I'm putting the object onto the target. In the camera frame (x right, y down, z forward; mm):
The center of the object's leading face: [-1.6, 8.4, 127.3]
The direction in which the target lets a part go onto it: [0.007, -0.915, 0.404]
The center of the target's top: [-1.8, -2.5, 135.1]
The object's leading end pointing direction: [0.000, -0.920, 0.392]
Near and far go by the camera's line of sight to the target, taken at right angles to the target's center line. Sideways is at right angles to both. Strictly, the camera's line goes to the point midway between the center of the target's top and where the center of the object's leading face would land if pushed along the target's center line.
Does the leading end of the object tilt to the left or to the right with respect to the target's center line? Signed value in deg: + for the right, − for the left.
0
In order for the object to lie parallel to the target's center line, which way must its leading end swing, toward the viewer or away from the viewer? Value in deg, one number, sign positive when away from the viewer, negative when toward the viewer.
1
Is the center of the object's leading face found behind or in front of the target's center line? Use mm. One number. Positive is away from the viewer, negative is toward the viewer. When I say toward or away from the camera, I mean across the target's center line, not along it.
-2.8
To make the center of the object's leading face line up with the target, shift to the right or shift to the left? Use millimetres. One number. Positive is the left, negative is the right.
0.3
